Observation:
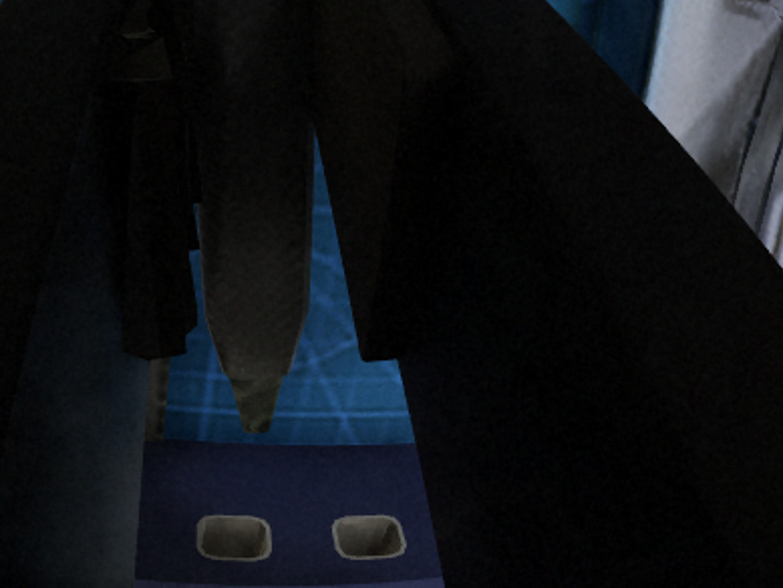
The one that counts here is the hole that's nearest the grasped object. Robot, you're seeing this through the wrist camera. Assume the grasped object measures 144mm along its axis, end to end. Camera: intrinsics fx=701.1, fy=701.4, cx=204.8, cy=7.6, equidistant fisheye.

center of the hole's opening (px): [234, 537]
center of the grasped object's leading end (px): [256, 431]
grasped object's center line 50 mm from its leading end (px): [252, 168]
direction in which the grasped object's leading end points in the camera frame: [0.05, 0.96, 0.29]
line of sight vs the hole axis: 38.0°
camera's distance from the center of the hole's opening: 14.3 cm
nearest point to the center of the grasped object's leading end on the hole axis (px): [255, 424]
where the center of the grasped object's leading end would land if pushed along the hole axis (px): [234, 545]
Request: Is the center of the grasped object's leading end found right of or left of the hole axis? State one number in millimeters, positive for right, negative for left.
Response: 0.3
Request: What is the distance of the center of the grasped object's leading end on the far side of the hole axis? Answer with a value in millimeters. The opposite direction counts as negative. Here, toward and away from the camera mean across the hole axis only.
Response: -1.9
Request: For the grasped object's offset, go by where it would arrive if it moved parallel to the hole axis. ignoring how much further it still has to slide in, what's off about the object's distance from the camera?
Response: it's too close
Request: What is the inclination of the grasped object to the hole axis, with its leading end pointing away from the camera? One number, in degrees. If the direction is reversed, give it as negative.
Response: 8.7
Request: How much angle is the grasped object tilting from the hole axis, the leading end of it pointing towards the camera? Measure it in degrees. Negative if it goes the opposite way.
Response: -8.7
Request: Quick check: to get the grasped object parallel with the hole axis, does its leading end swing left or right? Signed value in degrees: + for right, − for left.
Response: -6.4
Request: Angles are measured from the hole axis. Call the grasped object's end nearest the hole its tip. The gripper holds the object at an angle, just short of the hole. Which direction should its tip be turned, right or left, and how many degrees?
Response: Left, 6.4 degrees
